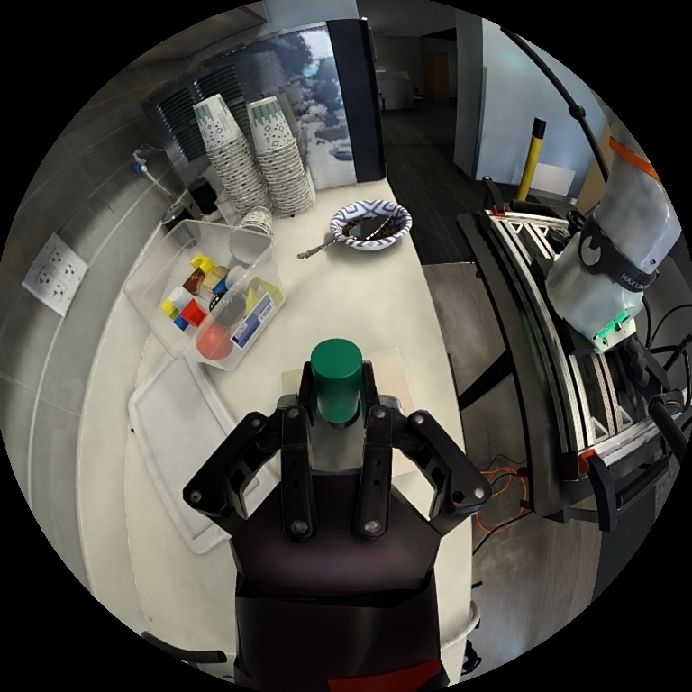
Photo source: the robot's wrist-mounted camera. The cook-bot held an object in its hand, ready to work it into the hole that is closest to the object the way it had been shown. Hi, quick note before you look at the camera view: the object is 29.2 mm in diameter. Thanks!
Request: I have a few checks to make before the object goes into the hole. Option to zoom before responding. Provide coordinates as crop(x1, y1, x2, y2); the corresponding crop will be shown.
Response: crop(260, 340, 390, 470)
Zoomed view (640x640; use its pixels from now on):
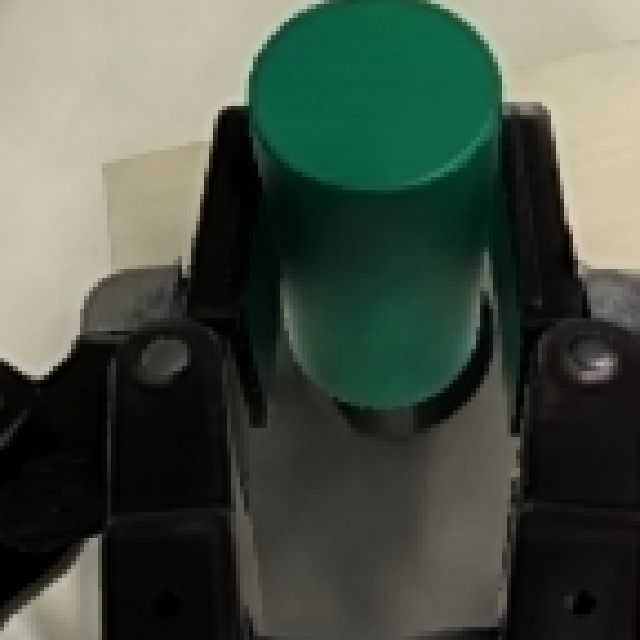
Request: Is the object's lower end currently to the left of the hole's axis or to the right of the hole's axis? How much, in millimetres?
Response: 0.0 mm
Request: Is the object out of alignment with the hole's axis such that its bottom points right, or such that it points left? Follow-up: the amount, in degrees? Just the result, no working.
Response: 9° left
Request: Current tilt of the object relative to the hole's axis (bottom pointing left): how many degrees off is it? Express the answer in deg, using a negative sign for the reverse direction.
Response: 9
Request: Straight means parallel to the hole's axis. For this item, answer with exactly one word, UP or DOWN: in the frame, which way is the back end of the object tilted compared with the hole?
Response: UP
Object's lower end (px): (382, 324)
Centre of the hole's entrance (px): (392, 334)
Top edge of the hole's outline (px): (393, 236)
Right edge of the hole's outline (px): (495, 331)
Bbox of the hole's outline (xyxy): [291, 238, 495, 436]
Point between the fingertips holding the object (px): (377, 159)
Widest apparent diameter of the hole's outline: 206 px
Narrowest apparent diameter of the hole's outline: 196 px
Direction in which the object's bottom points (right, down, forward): [-0.01, 0.65, 0.76]
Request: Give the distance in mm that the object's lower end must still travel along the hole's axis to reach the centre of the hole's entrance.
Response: Can't tell exactly at this size: roughly 2 to 23 mm. A closer look would settle it.
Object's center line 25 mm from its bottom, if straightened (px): (349, 286)
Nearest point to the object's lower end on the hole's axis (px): (383, 324)
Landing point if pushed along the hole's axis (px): (391, 334)
